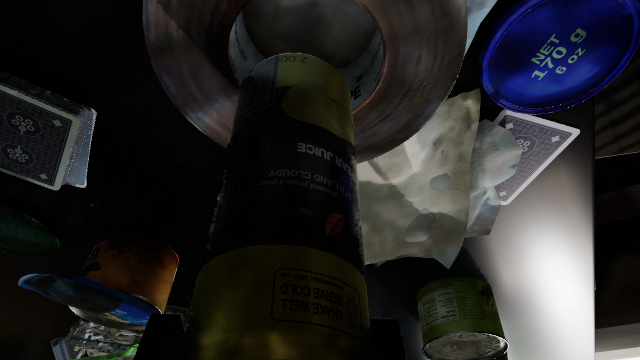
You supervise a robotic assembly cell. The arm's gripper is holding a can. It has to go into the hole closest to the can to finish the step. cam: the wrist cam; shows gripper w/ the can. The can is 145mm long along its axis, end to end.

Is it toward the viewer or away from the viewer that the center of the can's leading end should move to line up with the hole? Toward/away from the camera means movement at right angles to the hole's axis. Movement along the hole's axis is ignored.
toward
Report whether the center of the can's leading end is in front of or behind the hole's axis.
behind
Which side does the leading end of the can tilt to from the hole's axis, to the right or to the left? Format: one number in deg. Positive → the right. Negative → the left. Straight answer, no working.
-2
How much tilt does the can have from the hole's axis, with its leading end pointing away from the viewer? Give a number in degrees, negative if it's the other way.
0
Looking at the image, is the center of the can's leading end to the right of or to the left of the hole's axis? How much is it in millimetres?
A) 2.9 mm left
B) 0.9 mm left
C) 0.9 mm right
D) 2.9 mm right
A
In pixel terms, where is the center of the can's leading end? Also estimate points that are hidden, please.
(296, 94)
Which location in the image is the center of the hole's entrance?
(305, 61)
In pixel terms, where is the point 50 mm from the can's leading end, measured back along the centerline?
(291, 164)
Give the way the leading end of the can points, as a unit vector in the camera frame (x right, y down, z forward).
[0.00, -0.74, 0.68]
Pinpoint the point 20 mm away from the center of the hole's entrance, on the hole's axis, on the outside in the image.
(303, 84)
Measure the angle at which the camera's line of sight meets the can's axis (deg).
36°
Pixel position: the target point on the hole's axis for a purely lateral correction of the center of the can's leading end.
(305, 67)
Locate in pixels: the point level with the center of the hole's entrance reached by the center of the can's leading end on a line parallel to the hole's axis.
(296, 89)
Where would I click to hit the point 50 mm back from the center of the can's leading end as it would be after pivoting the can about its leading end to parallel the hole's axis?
(287, 163)
